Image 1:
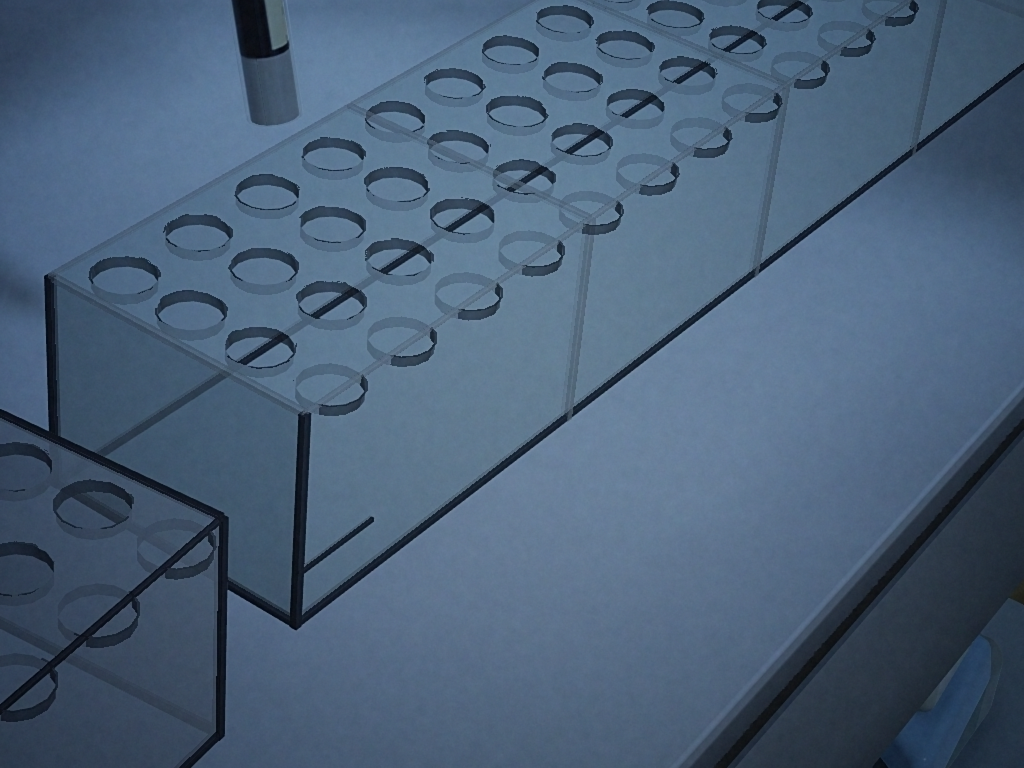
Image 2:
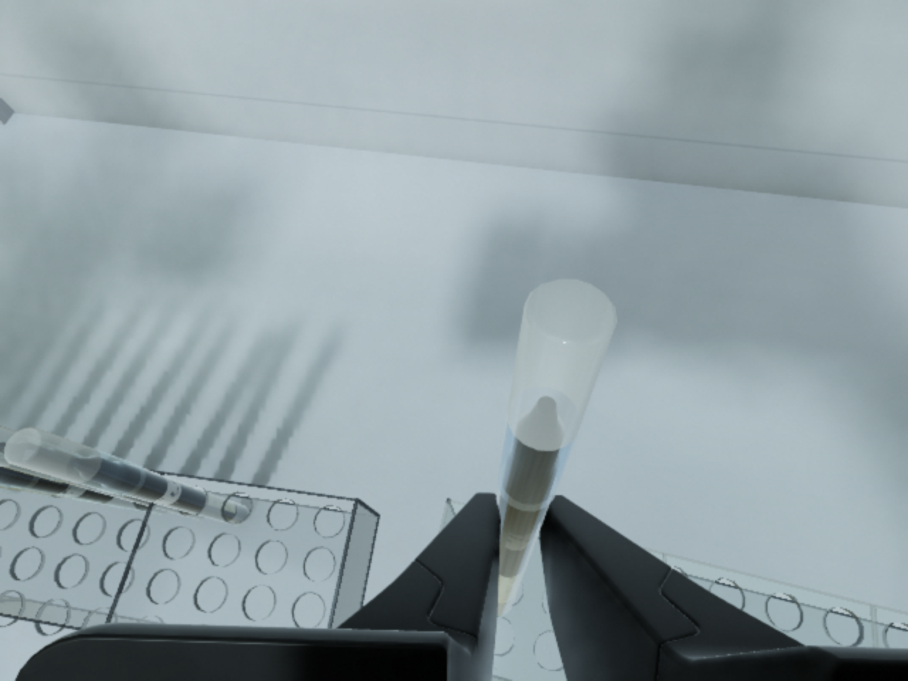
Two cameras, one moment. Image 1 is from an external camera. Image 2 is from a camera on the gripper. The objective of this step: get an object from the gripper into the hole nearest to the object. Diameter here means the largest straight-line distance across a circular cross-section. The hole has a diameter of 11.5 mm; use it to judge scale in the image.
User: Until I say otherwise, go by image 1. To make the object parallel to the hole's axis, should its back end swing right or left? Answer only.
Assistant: right
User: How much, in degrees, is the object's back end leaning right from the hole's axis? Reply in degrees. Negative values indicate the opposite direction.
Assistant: -9
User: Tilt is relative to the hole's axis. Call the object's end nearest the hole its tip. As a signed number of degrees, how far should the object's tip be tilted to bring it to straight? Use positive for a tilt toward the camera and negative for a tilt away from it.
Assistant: -9°
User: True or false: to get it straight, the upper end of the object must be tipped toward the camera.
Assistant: True
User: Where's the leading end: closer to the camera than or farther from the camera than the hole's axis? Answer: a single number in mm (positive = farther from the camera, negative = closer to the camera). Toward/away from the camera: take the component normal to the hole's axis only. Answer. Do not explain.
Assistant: -4
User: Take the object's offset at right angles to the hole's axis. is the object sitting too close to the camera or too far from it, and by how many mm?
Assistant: too close to the camera, 4 mm
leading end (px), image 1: (275, 115)
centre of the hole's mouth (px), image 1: (263, 266)
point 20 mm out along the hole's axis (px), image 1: (265, 170)
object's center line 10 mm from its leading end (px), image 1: (266, 59)
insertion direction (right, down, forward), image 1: [-0.07, 0.80, 0.60]
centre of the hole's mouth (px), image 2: (506, 587)
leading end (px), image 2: (497, 598)
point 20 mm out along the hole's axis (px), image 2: (507, 587)
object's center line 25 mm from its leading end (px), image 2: (503, 576)
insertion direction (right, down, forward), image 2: [0.07, 0.43, 0.90]
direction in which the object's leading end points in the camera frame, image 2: [0.01, 0.61, 0.79]
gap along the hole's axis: 34 mm
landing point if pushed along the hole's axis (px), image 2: (497, 597)
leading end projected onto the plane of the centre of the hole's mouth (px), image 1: (271, 281)
